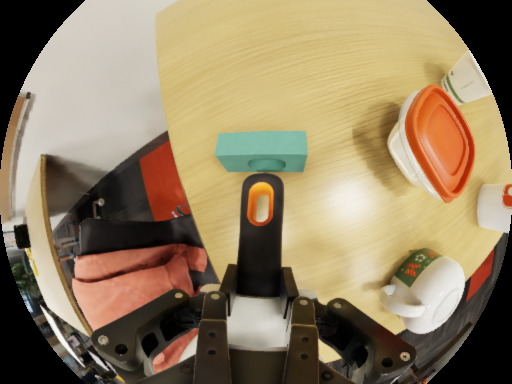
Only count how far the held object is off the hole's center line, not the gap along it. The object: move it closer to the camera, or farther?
Farther
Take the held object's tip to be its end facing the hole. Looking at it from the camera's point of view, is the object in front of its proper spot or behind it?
front
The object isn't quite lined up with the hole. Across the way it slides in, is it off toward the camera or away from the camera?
toward
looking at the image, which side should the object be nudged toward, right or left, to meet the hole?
right
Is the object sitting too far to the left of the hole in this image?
Yes
